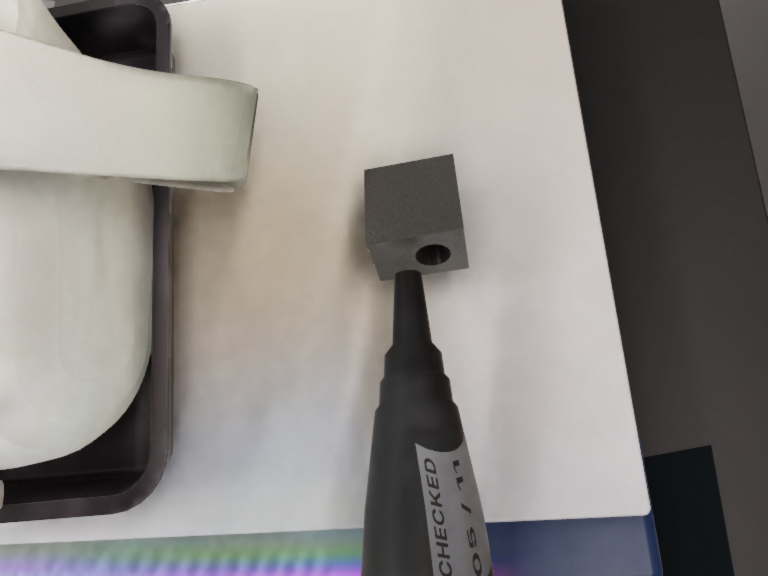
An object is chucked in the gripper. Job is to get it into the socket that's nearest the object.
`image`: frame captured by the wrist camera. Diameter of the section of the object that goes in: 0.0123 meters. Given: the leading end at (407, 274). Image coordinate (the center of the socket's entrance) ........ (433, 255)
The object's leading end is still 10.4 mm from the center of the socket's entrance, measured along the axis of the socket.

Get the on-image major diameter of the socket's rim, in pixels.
36 px
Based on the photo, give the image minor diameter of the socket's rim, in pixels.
21 px
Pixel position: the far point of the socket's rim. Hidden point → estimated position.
(433, 265)
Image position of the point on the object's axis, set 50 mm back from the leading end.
(416, 413)
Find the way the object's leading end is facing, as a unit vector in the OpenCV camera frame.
[-0.04, -0.94, 0.33]
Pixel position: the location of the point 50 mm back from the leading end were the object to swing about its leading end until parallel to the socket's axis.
(416, 405)
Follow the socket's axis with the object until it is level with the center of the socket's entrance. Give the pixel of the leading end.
(406, 252)
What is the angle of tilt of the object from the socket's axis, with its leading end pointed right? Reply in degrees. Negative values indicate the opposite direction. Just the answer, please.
1
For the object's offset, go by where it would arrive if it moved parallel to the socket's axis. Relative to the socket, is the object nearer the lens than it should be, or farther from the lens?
Nearer
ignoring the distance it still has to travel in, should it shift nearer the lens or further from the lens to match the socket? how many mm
further from the lens, 3.4 mm
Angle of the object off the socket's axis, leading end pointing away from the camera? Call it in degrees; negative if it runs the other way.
-14
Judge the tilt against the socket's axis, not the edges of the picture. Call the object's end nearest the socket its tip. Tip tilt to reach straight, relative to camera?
14° away from the camera.
